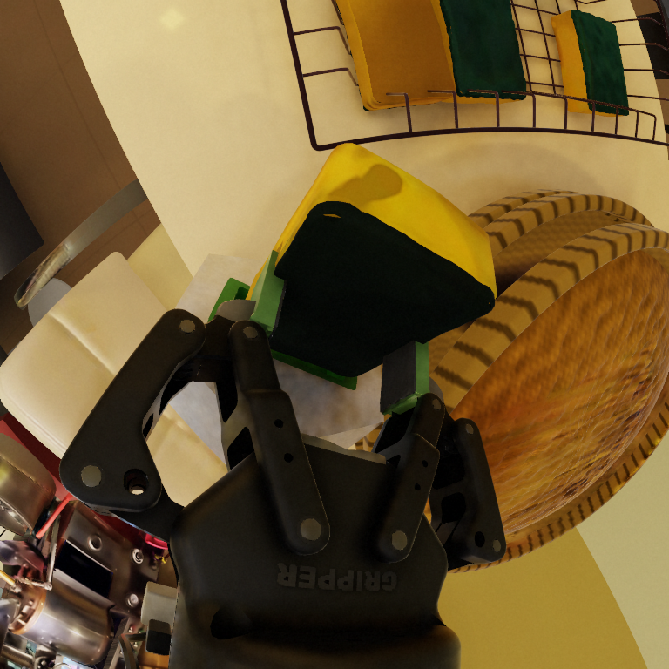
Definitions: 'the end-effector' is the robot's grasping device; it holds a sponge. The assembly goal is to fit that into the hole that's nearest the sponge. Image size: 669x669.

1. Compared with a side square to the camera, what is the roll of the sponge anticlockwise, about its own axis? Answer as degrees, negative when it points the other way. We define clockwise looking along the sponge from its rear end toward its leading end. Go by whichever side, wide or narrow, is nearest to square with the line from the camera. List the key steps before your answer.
Across its leading end, its midline runs from (247, 308) to (351, 350)
Square to the camera, that would run from (262, 287) to (341, 373)
So it's rolled about 28° anticlockwise
Final answer: 28
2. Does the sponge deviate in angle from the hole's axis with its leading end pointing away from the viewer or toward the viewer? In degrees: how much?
Away, 20°
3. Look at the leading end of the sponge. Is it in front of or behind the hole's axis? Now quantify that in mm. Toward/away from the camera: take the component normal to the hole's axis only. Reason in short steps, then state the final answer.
Leading end at (301, 330), hole at (290, 332)
Gap along the axis ≈ 6.2 mm
Pushed straight in, it lands at (297, 337)
Its miss has a component of 0.1 px toward the viewer
Scale that way ≈ 1.14 px/mm
Offset = 0.1 / 1.14 = 0.1 mm
Final answer: In front, 0.1 mm
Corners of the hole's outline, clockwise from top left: (238, 285), (346, 335), (345, 382), (220, 329)
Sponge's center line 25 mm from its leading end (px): (320, 313)
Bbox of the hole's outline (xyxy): [220, 285, 346, 382]
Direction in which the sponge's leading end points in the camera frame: [-0.46, 0.34, 0.82]
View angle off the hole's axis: 49°
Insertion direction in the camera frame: [-0.50, 0.62, 0.60]
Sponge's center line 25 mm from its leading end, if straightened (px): (323, 300)
